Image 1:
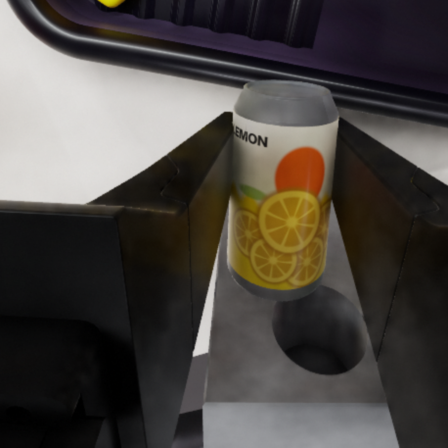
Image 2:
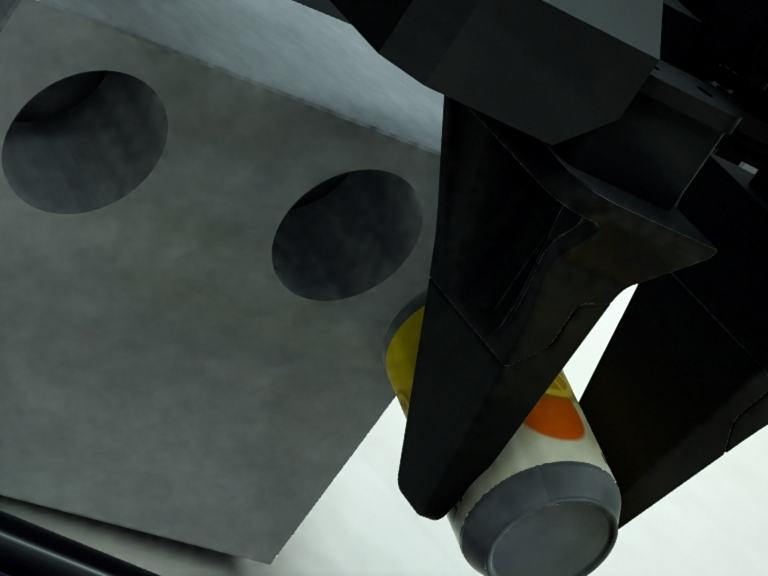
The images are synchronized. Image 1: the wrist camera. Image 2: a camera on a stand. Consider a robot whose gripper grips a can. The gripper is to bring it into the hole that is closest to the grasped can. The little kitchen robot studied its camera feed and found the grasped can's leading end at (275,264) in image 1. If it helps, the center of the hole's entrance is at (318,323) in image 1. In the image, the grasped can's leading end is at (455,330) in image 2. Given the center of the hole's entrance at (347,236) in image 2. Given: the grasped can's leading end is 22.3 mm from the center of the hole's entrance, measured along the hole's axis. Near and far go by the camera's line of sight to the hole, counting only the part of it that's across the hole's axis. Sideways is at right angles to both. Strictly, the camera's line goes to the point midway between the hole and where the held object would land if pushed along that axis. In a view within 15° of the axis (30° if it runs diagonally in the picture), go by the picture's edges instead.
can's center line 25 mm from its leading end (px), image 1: (280,184)
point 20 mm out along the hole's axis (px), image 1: (323,270)
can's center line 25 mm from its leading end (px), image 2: (499,430)
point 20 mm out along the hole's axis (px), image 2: (389,303)
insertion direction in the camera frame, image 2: [-0.37, -0.60, 0.71]
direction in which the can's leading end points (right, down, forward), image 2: [-0.28, -0.68, 0.68]
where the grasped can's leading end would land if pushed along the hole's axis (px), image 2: (408,255)
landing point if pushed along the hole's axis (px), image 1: (272,324)

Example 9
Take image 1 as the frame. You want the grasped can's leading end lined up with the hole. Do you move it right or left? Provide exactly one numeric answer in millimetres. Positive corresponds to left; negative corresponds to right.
-14.0

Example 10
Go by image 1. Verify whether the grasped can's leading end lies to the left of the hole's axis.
yes

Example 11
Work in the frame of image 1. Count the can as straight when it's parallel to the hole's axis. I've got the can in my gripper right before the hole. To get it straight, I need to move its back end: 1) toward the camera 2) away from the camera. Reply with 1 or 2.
1

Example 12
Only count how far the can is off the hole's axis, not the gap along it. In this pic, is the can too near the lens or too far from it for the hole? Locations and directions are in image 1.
Too near

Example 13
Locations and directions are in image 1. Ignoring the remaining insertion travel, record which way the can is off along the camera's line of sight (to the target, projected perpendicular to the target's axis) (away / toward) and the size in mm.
Toward, 3.2 mm

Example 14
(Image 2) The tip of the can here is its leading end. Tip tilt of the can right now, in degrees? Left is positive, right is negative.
-6.4°
